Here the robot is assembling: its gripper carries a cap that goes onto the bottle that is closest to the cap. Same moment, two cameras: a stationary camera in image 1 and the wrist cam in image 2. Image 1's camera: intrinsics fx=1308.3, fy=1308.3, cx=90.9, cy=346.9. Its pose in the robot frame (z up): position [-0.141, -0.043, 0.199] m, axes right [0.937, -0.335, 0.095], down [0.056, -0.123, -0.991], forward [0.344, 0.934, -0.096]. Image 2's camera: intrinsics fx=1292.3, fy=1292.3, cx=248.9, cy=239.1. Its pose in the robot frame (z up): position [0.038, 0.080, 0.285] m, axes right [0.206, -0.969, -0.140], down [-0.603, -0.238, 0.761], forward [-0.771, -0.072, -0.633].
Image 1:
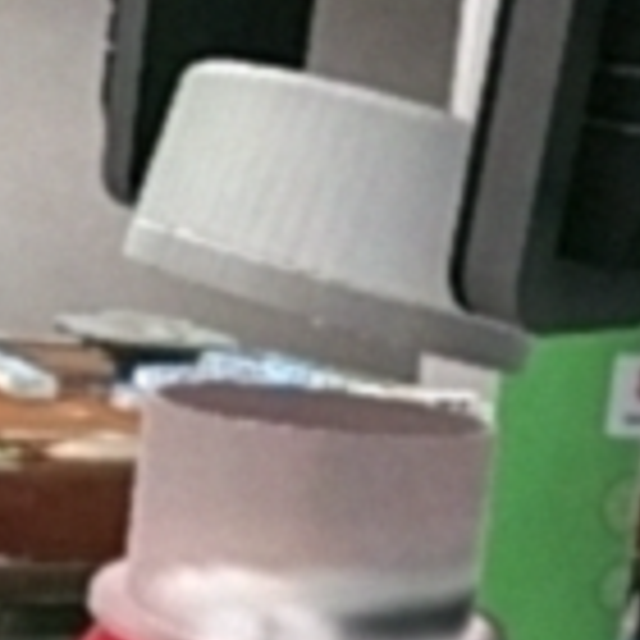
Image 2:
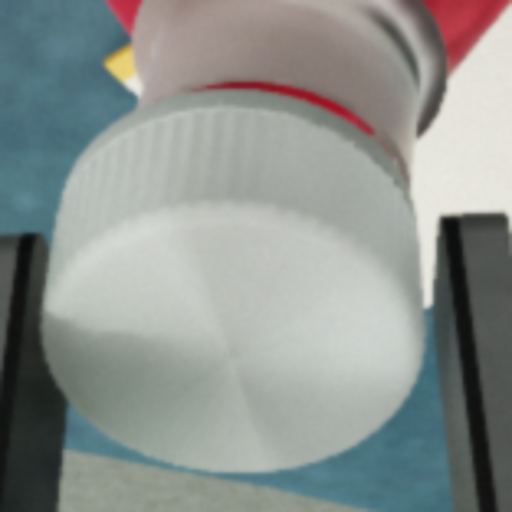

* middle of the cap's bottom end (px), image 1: (319, 312)
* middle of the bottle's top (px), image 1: (319, 404)
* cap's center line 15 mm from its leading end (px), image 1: (366, 165)
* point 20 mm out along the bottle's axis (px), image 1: (342, 199)
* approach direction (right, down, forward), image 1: [-0.09, 0.99, 0.10]
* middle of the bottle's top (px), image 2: (266, 183)
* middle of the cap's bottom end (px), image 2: (238, 235)
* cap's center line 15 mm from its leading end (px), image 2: (235, 328)
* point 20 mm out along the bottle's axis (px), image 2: (242, 317)
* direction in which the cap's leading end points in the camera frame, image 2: [0.02, -0.66, 0.75]
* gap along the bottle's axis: 8.9 mm
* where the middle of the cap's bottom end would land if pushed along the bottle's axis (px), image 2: (249, 178)
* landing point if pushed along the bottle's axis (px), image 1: (309, 401)
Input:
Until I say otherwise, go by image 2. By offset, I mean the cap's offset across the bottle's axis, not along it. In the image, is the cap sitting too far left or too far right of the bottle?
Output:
Left
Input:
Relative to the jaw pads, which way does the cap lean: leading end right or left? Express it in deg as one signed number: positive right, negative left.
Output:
0.2
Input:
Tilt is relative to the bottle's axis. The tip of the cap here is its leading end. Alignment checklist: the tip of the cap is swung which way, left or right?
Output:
left
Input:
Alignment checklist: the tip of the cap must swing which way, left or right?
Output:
right
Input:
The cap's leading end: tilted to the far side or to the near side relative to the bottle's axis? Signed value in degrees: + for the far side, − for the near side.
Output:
9.6
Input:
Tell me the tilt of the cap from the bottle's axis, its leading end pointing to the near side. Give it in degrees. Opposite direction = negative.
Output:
-9.6
